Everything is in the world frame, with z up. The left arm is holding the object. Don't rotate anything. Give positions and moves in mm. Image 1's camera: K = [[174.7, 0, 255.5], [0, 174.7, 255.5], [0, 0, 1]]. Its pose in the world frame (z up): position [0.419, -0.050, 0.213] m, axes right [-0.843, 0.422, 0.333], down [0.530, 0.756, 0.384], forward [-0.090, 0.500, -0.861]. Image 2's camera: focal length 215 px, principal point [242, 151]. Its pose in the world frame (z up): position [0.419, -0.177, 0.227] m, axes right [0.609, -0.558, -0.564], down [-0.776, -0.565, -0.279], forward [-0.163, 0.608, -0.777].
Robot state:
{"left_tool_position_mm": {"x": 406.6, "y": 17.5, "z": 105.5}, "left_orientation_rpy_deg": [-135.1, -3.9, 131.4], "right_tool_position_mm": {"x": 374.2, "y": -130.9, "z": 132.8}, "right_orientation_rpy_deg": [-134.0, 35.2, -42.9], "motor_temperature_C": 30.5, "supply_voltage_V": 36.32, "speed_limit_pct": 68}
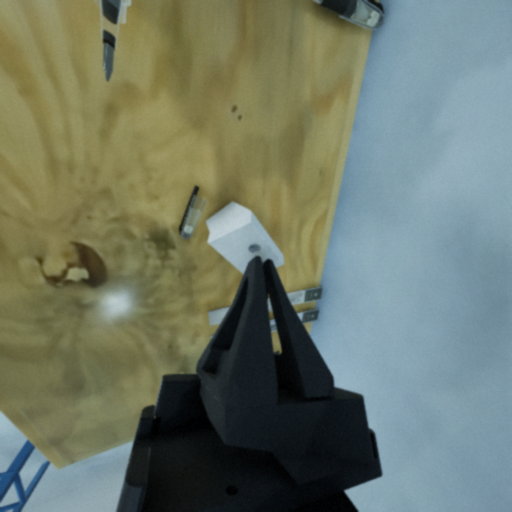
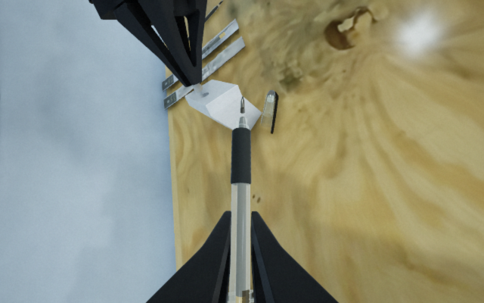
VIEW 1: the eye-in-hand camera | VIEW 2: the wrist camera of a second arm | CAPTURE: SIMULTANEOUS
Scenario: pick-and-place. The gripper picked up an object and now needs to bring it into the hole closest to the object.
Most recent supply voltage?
36.32 V

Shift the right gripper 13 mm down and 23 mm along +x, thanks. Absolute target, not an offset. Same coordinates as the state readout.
{"x": 397.2, "y": -130.9, "z": 119.8}
